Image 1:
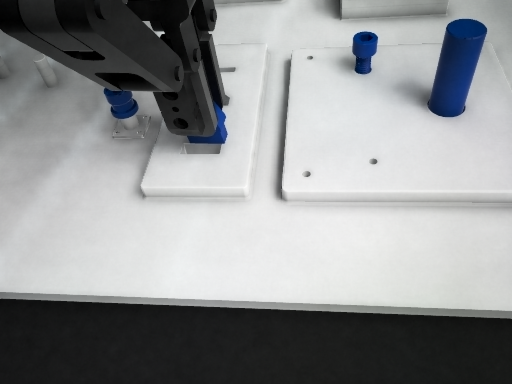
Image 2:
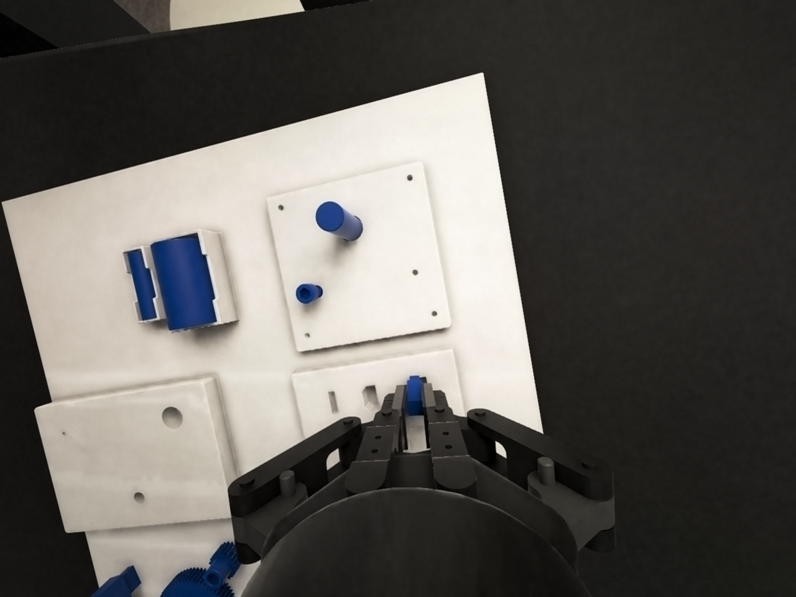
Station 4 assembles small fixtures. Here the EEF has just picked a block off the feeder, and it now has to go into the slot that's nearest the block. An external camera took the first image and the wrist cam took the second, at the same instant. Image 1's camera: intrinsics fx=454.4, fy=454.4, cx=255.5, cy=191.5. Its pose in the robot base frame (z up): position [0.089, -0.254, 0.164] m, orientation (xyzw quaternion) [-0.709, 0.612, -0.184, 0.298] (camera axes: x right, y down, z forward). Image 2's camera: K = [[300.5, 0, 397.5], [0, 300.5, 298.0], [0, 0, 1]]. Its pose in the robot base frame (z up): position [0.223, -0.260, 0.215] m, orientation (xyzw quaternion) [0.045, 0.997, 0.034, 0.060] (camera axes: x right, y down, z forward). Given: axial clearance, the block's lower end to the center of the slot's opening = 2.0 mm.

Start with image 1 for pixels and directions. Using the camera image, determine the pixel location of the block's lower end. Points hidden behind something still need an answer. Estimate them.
[208, 138]
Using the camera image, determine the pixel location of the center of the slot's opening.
[200, 148]
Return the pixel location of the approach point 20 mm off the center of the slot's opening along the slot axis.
[192, 116]
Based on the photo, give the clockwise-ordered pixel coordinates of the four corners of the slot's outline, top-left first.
[182, 143], [221, 142], [219, 153], [179, 154]
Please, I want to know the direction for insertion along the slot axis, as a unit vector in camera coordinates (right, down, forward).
[0.10, 0.65, 0.75]
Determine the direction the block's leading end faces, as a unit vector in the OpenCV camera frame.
[0.20, 0.61, 0.77]
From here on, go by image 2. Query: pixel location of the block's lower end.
[415, 388]
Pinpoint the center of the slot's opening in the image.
[423, 391]
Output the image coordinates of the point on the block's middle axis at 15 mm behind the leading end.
[415, 399]
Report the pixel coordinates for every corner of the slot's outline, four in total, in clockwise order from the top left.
[415, 378], [426, 376], [431, 404], [420, 405]
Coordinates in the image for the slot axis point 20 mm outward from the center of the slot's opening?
[422, 403]
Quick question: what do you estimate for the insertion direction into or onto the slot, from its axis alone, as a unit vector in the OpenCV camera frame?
[0.12, -0.07, 0.99]
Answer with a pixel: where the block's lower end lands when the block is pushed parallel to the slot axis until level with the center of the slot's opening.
[415, 387]
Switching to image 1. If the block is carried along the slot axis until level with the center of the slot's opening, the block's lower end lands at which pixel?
[209, 141]
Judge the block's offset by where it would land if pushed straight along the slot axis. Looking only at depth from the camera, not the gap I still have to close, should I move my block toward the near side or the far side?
Toward the near side.
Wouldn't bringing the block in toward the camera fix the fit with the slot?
Yes
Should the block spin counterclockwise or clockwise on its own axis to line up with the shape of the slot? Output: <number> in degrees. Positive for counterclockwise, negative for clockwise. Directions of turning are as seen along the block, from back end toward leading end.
7
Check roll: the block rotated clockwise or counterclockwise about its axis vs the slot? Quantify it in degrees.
7° clockwise
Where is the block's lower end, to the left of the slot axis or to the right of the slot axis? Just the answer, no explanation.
right
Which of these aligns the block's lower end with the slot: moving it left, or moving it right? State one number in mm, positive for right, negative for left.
-4.9
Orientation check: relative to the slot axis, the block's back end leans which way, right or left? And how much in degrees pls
6° left
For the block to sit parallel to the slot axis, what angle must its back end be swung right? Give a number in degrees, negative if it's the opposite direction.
6
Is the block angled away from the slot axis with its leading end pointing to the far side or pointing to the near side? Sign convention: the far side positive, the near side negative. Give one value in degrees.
1
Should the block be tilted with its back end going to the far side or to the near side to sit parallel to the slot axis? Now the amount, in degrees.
1° to the far side
